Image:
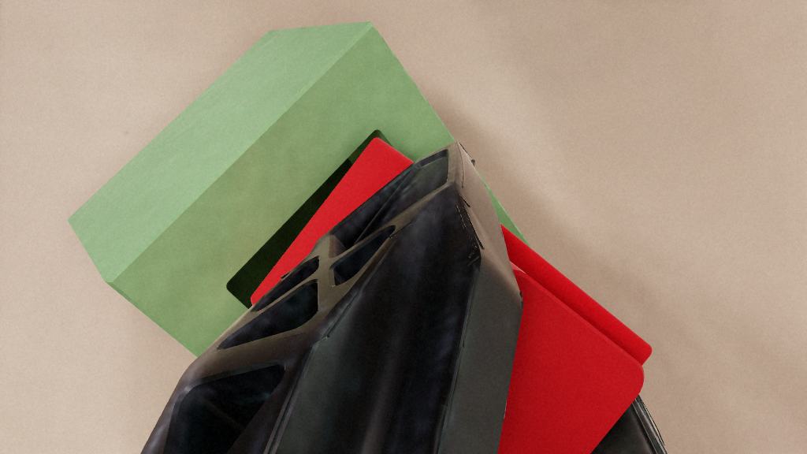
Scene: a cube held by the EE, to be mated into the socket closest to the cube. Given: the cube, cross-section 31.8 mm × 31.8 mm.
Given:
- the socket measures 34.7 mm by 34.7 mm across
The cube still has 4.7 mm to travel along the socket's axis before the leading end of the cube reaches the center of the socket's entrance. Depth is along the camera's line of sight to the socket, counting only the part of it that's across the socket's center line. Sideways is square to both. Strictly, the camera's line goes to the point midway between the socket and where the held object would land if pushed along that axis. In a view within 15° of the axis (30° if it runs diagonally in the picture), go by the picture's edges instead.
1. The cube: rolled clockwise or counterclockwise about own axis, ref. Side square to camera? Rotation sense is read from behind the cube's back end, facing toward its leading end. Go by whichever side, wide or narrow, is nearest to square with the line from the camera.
counterclockwise

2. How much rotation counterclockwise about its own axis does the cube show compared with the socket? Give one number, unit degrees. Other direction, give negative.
+12

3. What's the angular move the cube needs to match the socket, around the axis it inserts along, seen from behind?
12 degrees clockwise

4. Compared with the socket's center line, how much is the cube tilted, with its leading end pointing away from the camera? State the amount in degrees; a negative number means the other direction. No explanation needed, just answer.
+6

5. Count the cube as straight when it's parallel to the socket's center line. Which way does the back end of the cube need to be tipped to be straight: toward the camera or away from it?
The back end needs to be tipped away from the camera.
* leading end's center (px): (387, 270)
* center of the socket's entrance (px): (368, 274)
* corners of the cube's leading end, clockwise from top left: (375, 134), (511, 244), (397, 388), (248, 299)
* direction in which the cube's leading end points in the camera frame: [-0.33, -0.32, 0.89]
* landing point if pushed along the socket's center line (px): (373, 263)
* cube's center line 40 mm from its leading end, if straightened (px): (559, 358)
